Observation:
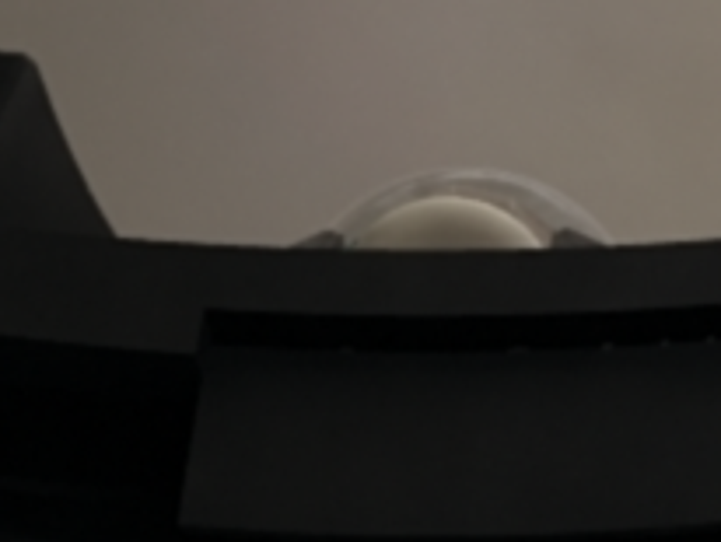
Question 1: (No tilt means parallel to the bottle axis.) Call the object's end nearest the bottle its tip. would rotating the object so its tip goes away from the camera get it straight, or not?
no
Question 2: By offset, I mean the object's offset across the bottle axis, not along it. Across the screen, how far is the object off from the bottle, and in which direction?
2.4 mm to the left
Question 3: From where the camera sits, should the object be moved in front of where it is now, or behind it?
behind
